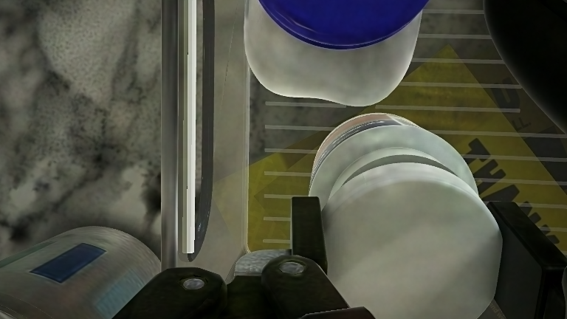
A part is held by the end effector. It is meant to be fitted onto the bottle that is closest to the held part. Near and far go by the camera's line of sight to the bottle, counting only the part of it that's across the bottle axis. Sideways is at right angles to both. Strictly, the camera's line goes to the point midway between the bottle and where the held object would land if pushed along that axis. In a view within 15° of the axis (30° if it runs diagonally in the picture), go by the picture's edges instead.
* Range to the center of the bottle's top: 17.6 cm
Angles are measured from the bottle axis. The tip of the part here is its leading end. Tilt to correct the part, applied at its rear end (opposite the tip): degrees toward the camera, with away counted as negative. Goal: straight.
10.9°
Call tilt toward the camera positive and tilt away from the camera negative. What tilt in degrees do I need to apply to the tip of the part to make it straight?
-10.9°
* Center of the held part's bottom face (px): (401, 247)
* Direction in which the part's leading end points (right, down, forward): [0.01, -0.33, 0.95]
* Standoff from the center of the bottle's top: 7 mm
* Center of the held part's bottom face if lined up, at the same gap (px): (405, 236)
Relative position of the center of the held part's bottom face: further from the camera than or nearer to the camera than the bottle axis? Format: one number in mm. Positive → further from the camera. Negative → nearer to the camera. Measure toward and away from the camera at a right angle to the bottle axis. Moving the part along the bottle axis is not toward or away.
2
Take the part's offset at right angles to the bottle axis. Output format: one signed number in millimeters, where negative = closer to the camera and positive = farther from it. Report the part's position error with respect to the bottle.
2
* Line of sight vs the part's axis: 28.3°
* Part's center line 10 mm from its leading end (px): (408, 266)
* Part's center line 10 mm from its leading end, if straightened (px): (406, 259)
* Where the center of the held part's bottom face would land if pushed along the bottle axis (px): (398, 240)
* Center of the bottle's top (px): (402, 230)
